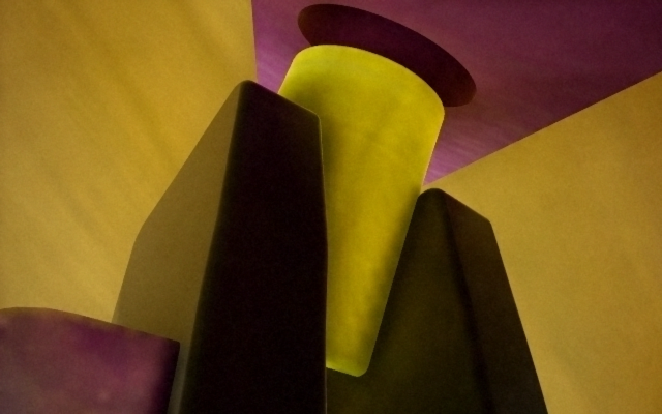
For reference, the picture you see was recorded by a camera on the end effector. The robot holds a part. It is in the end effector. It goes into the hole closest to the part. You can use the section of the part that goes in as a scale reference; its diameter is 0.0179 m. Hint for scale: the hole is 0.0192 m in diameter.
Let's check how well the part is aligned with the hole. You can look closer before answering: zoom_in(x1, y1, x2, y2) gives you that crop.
zoom_in(240, 0, 630, 390)
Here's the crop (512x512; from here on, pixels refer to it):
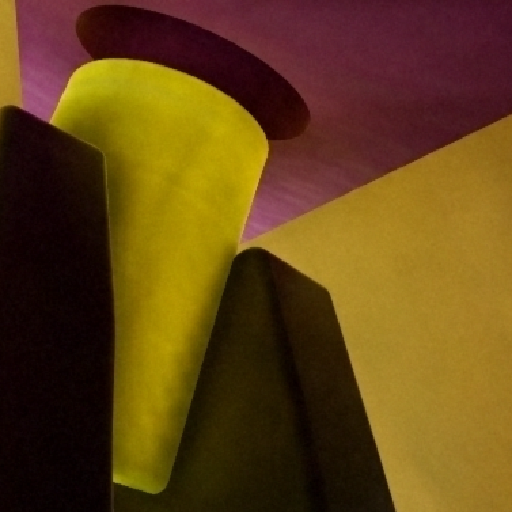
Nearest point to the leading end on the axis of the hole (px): (171, 121)
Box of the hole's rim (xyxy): [75, 5, 309, 140]
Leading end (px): (167, 120)
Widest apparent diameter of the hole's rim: 256 px
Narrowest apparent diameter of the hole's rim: 89 px
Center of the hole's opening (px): (190, 78)
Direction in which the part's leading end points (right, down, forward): [0.35, -0.90, 0.26]
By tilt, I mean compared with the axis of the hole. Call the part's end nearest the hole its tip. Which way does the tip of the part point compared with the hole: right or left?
Left
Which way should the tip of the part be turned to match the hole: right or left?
Right
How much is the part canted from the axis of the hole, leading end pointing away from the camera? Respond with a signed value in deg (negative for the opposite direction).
9
